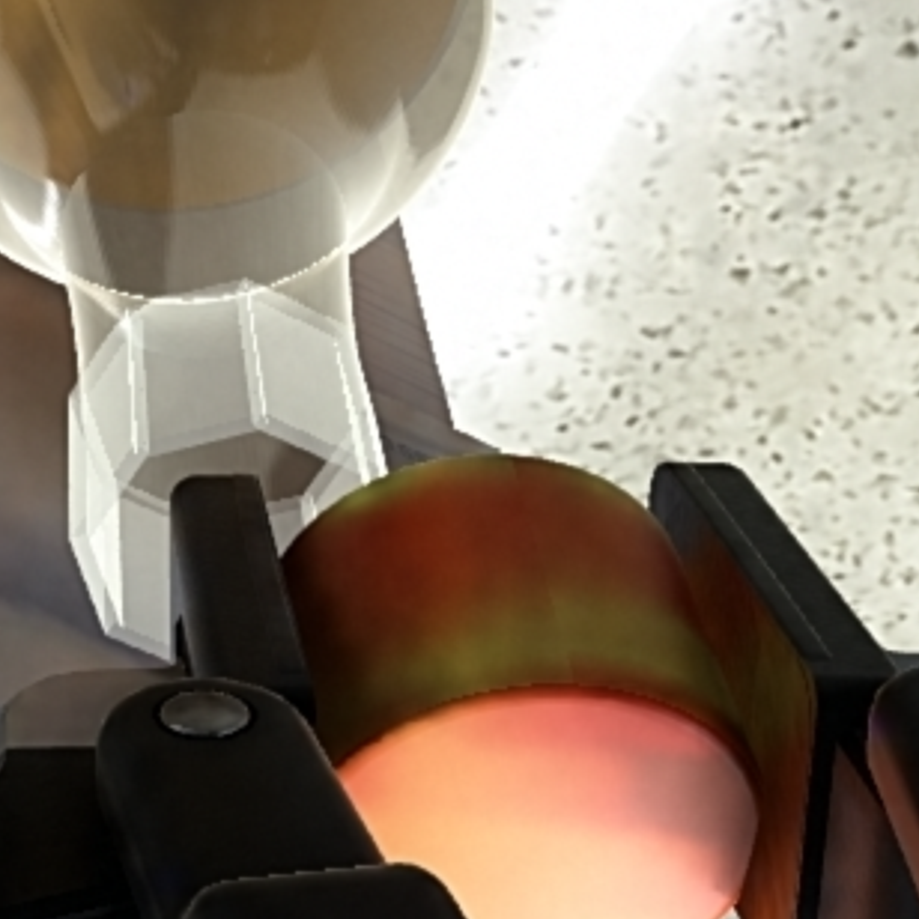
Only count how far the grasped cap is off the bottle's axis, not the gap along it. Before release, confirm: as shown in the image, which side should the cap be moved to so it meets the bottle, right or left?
Left
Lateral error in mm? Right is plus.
16 mm
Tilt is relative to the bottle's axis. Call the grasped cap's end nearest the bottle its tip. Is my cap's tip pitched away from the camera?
No.
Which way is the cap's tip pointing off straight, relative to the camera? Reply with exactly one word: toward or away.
toward
